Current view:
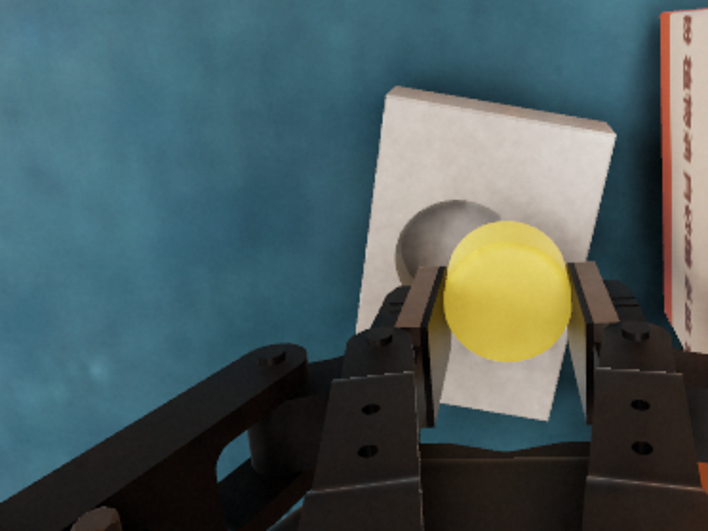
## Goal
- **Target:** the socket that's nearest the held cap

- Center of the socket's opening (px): (458,260)
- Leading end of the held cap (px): (506,277)
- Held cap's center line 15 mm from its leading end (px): (507,301)
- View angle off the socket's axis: 24°
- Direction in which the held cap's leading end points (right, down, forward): [0.04, -0.23, 0.97]
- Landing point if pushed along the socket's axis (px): (506,260)

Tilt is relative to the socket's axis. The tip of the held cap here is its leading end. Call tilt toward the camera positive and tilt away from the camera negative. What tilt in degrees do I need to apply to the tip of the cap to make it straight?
+3°

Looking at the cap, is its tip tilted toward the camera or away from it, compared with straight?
away

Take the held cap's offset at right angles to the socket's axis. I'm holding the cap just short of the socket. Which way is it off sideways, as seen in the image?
Right.

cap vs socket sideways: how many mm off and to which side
13.4 mm, right
